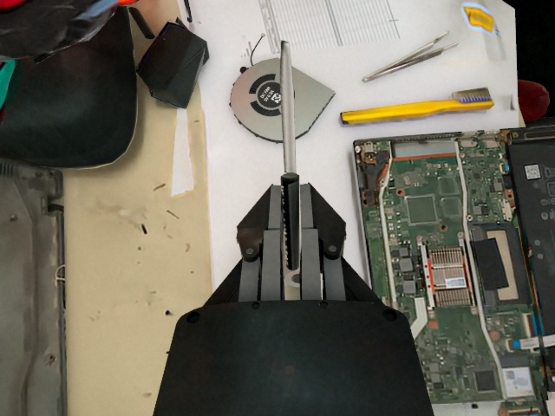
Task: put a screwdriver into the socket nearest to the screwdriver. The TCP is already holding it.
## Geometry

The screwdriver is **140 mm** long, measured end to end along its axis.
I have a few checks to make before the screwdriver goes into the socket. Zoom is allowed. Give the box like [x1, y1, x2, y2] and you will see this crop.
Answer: [240, 200, 340, 300]
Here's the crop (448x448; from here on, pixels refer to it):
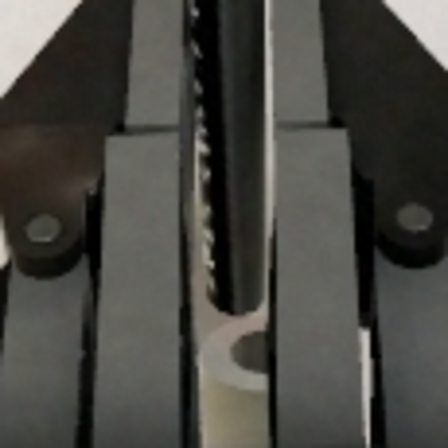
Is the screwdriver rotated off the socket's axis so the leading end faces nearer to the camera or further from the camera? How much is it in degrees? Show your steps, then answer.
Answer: If it were straight, the screwdriver would be seen about 57° from end-on
It's seen about 45° from end-on
Its rear end leans 57 - 45 = 12° nearer to the camera, so its leading end points further from the camera
Answer: 12° further
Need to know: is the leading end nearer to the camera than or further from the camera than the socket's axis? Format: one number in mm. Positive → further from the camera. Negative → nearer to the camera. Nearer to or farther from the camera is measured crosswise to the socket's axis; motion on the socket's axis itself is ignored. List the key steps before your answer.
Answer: Leading end at (235, 290), socket at (263, 351)
Gap along the axis ≈ 13.2 mm
Pushed straight in, it lands at (238, 362)
Its miss has a component of 9.6 px nearer to the camera
Scale that way ≈ 3.76 px/mm
Offset = 9.6 / 3.76 = 2.6 mm
Answer: -2.6
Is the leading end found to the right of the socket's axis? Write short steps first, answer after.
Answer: Leading end at (235, 290), socket at (263, 351)
Gap along the axis ≈ 13.2 mm
Pushed straight in, it lands at (238, 362)
Its miss has a component of 25.3 px to the left
Scale that way ≈ 6.31 px/mm
Offset = 25.3 / 6.31 = 4.0 mm
Answer: no
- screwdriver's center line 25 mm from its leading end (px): (230, 167)
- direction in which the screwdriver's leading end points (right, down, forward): [0.05, 0.82, 0.58]
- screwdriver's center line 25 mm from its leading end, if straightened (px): (230, 147)
